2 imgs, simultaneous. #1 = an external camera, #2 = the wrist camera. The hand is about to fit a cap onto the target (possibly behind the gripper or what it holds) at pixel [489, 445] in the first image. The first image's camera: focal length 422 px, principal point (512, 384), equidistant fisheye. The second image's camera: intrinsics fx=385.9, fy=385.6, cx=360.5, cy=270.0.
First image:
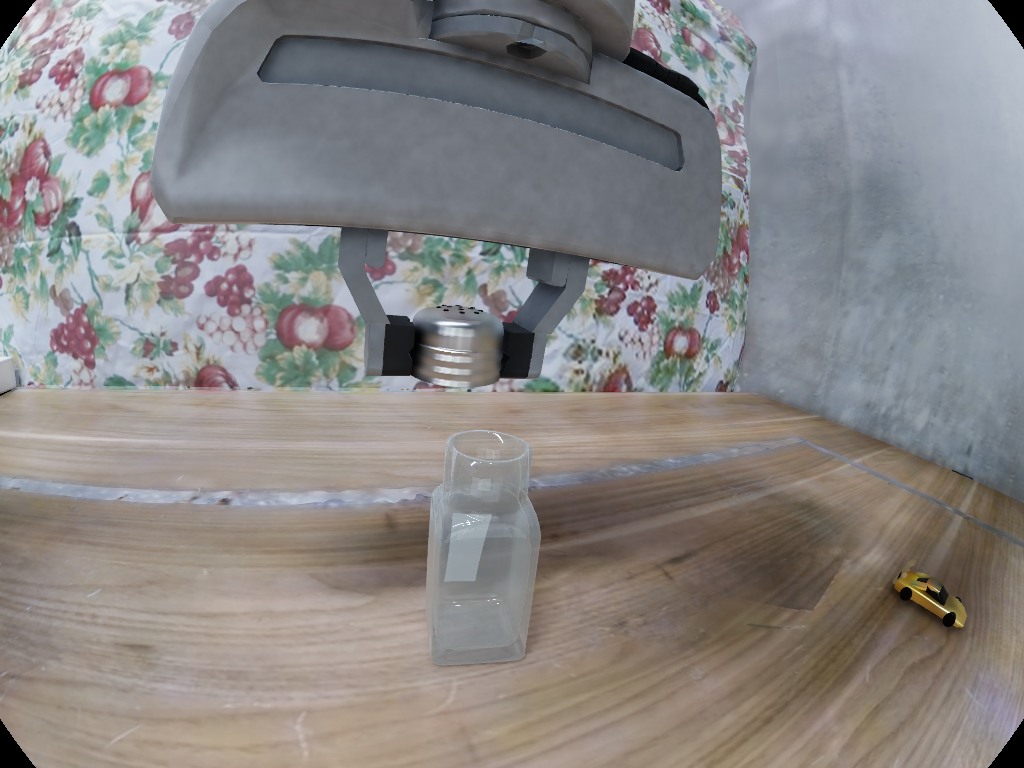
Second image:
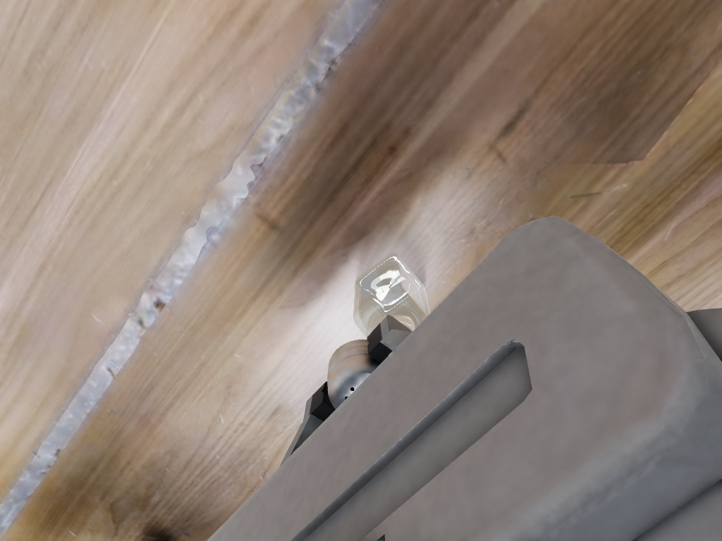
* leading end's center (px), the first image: (453, 371)
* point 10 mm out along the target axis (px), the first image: (491, 418)
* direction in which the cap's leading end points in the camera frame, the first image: [-0.13, 0.94, 0.31]
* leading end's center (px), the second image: (362, 368)
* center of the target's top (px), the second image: (394, 344)
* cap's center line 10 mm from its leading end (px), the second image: (362, 381)
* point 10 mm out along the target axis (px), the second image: (395, 353)
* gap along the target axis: 23 mm
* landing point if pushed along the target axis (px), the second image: (363, 345)
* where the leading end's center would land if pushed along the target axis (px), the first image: (448, 433)
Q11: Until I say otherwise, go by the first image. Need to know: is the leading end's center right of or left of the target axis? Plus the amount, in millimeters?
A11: left, 15 mm
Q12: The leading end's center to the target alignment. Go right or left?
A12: right
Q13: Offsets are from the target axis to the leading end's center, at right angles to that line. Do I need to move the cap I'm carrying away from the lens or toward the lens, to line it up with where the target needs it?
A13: I need to move it toward the lens.
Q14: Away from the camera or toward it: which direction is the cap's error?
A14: Away from the camera.
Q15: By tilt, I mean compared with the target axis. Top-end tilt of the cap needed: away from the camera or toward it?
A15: The top end needs tilting 4.6° away from the camera.
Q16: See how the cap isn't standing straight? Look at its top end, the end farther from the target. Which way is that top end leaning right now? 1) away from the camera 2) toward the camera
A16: 2
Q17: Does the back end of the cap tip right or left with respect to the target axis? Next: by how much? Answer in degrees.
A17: right, 1.3°
